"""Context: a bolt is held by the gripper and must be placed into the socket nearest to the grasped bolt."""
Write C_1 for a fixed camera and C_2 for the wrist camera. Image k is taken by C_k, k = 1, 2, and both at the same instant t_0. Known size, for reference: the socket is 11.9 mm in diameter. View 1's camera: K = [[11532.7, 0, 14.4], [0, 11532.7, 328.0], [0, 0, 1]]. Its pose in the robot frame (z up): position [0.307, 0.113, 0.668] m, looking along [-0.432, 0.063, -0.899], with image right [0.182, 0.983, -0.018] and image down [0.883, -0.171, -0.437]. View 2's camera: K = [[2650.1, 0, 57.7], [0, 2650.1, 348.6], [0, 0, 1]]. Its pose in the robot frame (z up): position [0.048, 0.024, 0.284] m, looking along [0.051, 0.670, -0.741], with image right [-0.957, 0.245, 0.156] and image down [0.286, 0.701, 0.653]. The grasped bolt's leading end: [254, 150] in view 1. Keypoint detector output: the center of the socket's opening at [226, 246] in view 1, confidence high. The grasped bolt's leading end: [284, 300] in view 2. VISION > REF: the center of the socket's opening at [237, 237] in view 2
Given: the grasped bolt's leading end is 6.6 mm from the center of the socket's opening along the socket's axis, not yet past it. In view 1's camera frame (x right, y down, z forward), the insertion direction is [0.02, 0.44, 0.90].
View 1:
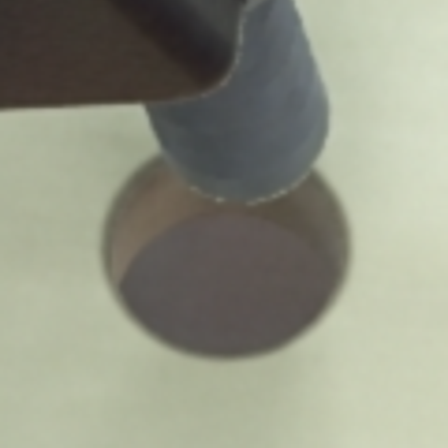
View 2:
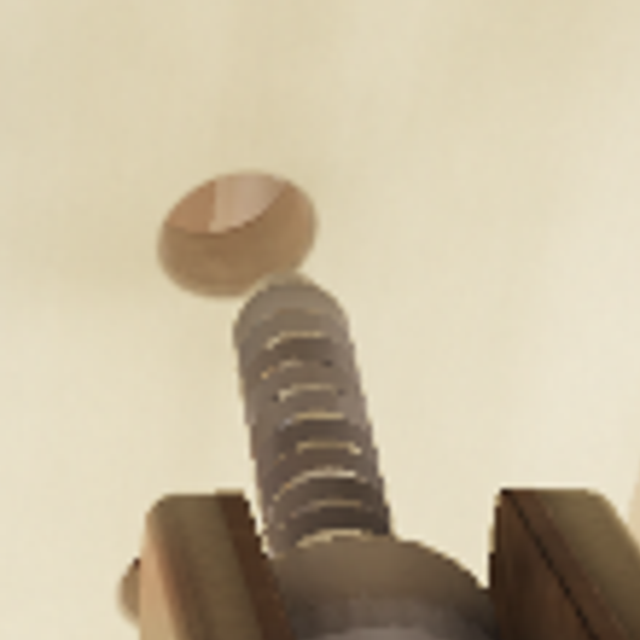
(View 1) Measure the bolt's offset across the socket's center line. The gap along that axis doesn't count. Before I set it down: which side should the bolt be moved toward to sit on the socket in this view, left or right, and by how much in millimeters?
Left, 1.5 millimeters
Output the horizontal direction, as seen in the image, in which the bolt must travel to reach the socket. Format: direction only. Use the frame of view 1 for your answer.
left
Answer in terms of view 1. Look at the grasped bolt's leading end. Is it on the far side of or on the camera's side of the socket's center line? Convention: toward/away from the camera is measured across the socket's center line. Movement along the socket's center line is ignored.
far side
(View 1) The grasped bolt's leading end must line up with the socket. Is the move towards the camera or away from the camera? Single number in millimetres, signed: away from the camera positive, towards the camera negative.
-2.4
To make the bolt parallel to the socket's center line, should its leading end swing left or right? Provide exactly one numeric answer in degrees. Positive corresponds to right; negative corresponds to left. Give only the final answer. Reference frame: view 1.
-7
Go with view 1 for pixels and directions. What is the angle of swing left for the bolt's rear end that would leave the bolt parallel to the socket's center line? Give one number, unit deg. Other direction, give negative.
-7
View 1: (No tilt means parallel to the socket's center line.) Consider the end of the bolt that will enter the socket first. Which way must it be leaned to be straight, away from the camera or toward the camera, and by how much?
Toward the camera, 7°
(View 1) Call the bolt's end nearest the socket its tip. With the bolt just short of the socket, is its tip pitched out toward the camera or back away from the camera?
Back away from the camera
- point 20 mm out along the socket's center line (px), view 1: [225, 73]
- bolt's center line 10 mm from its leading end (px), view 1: [230, 84]
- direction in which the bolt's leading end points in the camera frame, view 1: [0.15, 0.33, 0.93]
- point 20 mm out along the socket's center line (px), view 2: [293, 404]
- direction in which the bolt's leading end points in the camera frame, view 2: [-0.03, -0.56, 0.82]
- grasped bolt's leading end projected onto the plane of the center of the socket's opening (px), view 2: [266, 248]
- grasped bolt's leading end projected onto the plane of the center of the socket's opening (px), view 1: [254, 206]
